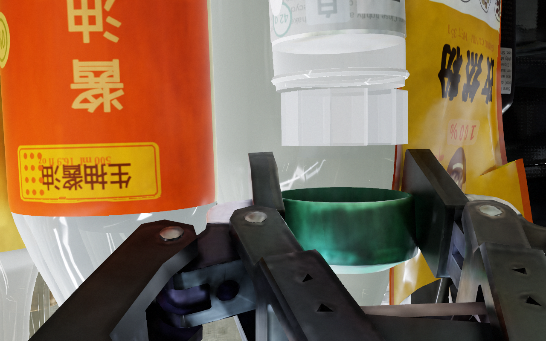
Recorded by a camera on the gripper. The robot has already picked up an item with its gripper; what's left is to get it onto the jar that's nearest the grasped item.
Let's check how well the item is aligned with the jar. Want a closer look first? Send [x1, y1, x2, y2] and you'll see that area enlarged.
[220, 80, 470, 330]
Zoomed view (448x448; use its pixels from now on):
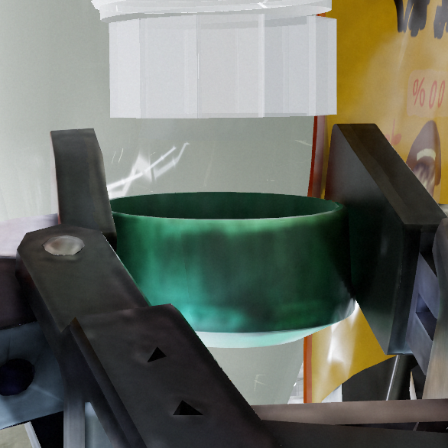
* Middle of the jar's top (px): (219, 116)
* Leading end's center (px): (218, 204)
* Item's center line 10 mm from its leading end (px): (218, 266)
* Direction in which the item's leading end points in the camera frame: [-0.01, -1.00, -0.07]
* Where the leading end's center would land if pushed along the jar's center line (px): (216, 116)
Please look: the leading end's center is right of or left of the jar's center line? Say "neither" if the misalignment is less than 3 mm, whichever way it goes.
neither
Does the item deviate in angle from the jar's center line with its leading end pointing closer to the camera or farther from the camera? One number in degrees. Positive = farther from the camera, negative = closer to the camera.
-0.4
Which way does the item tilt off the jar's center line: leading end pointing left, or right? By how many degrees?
0.8° right
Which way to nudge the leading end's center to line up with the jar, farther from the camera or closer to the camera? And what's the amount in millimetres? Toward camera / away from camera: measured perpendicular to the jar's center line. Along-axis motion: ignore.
Can't tell exactly from this view: probably between 17 mm closer and 11 mm farther. A closer look or another angle would help.
